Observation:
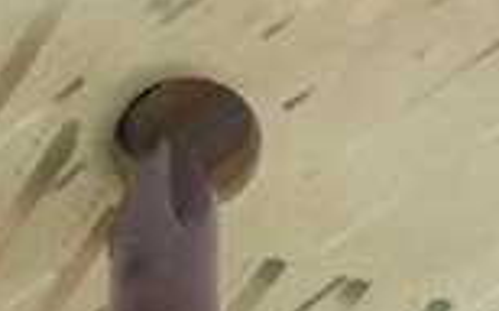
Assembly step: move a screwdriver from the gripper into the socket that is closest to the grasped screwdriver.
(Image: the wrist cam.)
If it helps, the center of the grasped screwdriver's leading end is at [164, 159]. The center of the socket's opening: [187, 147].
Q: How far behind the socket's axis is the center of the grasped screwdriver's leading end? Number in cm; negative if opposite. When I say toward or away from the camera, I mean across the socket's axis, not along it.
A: -0.1

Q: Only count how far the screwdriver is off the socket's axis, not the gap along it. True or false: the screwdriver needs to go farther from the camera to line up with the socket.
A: True

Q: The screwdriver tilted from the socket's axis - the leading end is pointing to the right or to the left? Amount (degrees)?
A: 4 degrees right
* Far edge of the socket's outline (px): [198, 213]
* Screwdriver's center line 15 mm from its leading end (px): [163, 232]
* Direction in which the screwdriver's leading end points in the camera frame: [-0.01, -0.52, 0.86]
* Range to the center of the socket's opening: 17.4 cm
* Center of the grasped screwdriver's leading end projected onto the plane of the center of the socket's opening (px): [161, 137]
